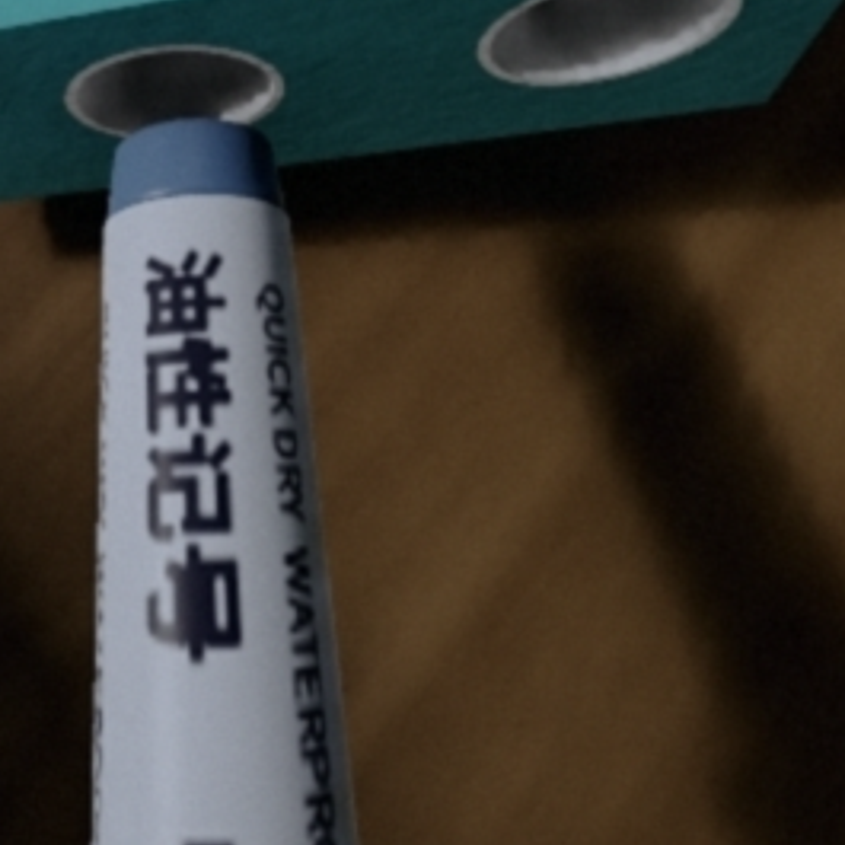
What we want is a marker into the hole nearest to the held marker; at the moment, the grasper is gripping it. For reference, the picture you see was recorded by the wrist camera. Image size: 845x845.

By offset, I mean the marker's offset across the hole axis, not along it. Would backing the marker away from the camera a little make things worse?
Yes

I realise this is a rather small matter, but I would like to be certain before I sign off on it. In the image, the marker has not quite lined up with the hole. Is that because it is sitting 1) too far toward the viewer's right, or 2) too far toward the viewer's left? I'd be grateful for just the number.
1
